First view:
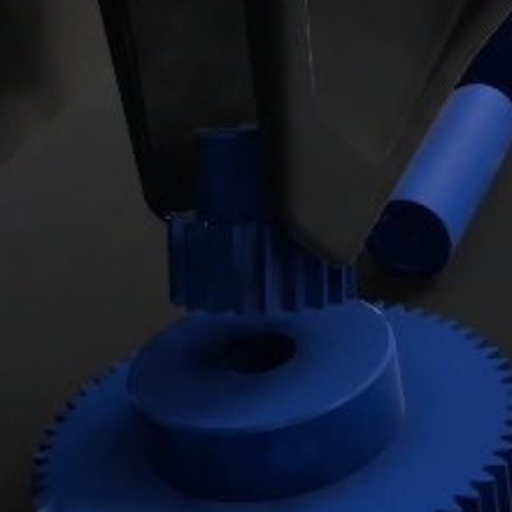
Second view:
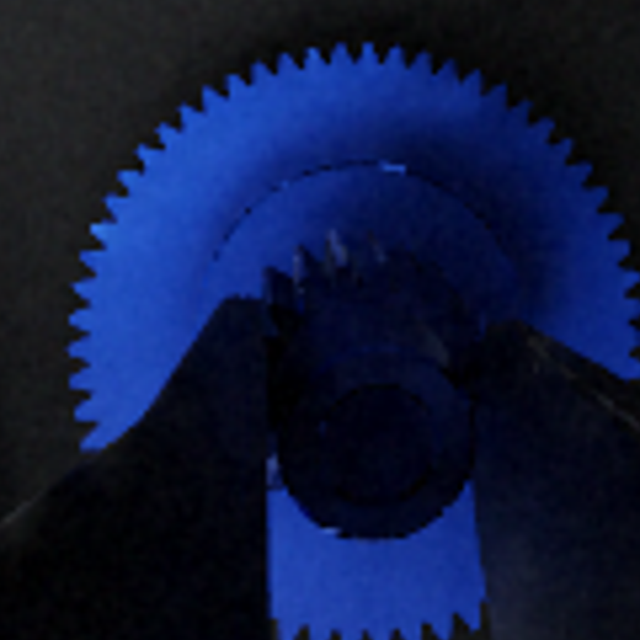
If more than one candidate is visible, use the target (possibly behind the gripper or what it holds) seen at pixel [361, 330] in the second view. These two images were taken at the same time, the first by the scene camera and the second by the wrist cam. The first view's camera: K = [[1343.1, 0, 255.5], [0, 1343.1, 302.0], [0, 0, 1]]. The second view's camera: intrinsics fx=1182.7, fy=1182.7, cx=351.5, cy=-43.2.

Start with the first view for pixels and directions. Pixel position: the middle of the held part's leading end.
(262, 297)

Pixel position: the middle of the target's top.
(258, 352)

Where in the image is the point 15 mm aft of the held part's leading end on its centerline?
(259, 173)

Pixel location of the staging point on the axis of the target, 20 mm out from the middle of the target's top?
(227, 206)

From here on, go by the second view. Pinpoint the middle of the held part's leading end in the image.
(351, 348)

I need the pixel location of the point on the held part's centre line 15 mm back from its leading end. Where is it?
(370, 416)

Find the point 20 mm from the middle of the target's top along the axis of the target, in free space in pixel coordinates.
(367, 334)

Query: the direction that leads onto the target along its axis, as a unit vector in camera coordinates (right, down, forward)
[-0.02, 0.28, 0.96]

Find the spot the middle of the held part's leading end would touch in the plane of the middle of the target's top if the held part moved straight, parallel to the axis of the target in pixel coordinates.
(350, 345)

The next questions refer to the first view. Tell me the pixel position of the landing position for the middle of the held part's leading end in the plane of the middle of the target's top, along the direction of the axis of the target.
(273, 349)

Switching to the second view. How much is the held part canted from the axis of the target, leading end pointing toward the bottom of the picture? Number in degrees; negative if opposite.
-19

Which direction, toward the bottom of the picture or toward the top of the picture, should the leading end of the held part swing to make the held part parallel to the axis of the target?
Down

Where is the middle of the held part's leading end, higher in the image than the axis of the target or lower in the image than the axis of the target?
Lower

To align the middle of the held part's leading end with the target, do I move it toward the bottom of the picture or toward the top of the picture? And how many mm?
Up, 1.5 mm

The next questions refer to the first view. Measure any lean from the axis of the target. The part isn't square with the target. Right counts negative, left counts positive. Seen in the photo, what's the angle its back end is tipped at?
-10°

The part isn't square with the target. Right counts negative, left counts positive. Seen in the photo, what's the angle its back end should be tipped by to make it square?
10°
